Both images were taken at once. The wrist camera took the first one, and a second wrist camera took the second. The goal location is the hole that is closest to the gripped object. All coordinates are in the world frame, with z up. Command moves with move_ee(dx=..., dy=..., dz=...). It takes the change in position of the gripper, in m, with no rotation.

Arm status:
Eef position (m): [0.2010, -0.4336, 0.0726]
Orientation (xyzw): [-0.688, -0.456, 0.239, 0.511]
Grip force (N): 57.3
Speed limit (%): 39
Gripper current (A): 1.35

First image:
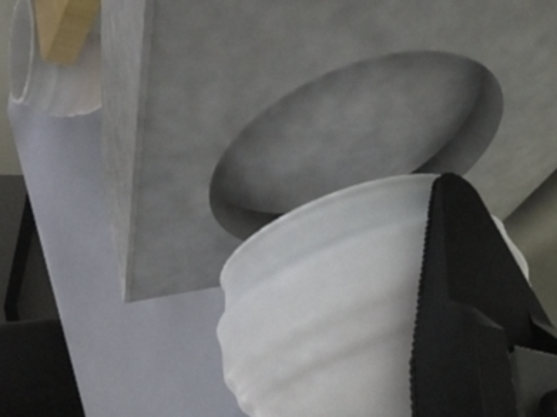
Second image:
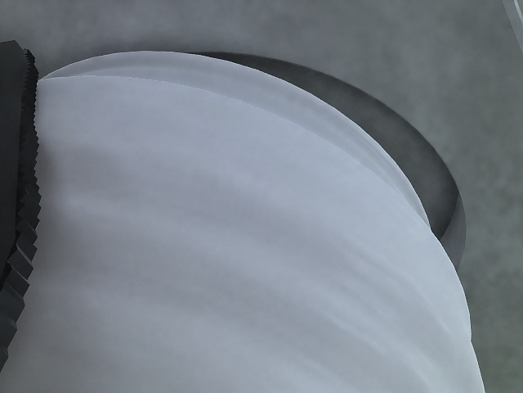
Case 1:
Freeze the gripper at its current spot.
move_ee(dx=0.0000, dy=0.0000, dz=0.0000)
